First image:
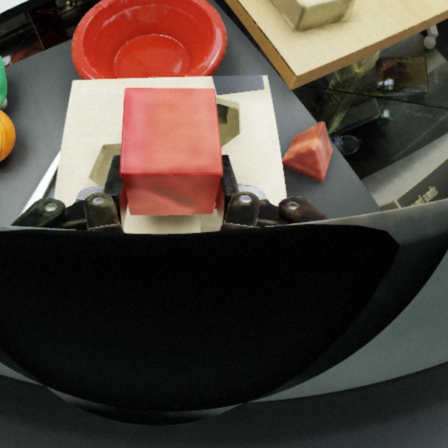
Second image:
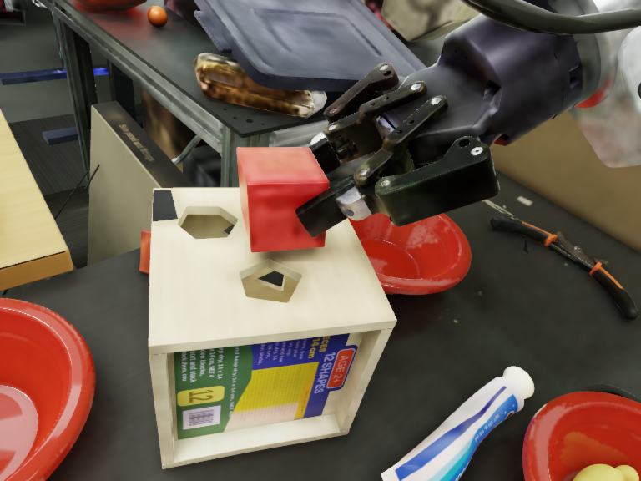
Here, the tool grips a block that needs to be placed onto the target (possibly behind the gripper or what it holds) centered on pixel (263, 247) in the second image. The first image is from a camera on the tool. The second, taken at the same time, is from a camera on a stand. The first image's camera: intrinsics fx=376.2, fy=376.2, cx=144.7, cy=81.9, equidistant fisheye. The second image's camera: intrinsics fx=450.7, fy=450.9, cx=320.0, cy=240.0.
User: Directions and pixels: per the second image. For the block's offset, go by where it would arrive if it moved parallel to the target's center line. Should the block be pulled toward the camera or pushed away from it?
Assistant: pulled
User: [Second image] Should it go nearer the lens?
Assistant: Yes
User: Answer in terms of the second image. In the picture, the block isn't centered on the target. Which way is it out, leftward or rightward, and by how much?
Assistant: Rightward, 10 mm
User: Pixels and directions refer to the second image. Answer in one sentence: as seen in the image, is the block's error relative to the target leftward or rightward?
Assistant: Its error is rightward.
